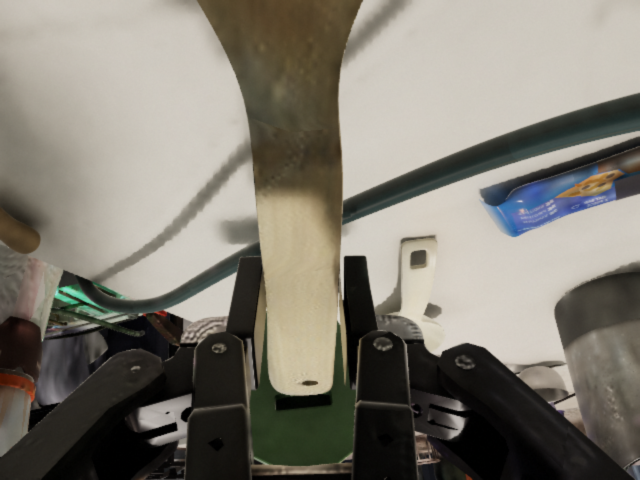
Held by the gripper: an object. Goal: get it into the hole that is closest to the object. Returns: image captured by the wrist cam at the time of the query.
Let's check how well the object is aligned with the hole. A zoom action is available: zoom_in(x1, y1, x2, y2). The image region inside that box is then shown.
zoom_in(240, 300, 390, 450)
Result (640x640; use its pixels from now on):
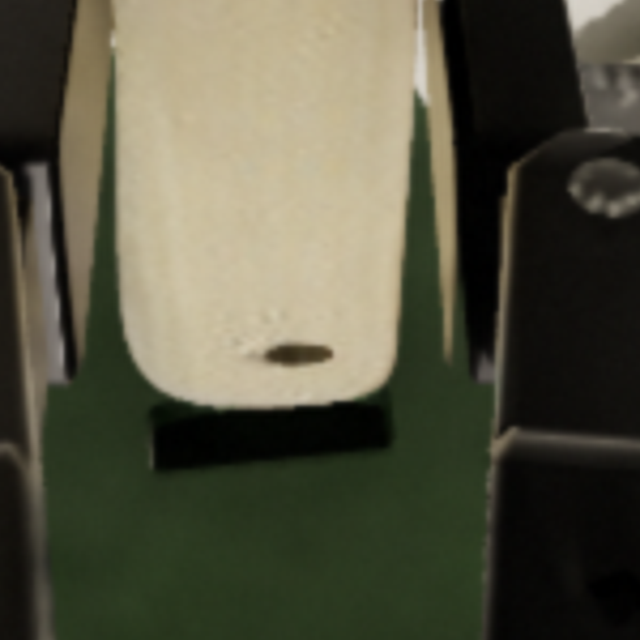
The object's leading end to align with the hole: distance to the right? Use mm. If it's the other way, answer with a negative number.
0.3
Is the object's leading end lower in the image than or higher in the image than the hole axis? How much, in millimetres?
Lower, 0.4 mm
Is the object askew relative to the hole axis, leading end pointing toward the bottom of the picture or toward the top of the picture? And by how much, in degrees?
Down, 7 deg
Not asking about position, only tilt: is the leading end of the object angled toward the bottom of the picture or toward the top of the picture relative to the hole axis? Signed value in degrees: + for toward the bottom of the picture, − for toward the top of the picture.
7
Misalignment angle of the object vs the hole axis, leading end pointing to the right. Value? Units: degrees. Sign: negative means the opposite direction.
1
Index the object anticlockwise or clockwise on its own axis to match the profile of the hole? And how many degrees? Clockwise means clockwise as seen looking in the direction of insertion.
Anticlockwise, 5 deg
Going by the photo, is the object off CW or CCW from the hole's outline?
It's off 5° CW.
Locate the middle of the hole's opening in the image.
x=270, y=421
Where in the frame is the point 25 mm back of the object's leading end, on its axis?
x=264, y=304
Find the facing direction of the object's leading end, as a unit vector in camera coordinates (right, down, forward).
[-0.01, 0.56, 0.83]
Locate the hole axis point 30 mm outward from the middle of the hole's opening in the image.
x=271, y=369
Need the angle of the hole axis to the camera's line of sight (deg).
10 deg
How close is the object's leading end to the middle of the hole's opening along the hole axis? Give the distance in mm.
Can't tell exactly when looking along the axis: roughly 4 to 34 mm. A side view would settle it.
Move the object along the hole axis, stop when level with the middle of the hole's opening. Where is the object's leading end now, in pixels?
x=267, y=424
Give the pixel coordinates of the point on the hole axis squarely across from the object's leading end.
x=271, y=379
